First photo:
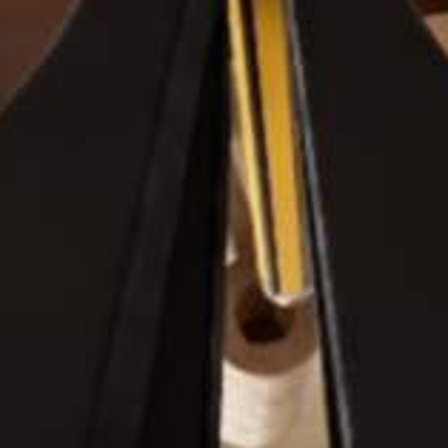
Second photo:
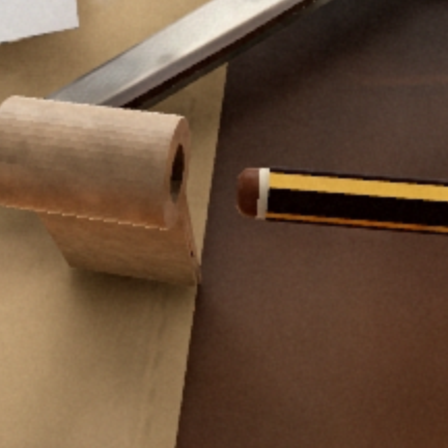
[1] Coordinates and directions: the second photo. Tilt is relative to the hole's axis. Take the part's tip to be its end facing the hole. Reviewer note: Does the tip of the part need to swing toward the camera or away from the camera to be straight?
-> The tip needs to swing 7.3° away from the camera.

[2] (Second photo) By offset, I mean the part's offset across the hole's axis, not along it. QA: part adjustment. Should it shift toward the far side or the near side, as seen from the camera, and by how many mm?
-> Far side, 2 mm

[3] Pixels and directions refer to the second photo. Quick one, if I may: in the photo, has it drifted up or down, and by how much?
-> Down, 1 mm

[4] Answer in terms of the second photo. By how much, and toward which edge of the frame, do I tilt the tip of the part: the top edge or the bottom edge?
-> 3.1° toward the top edge

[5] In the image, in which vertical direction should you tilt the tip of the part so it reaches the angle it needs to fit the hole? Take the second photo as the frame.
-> Up
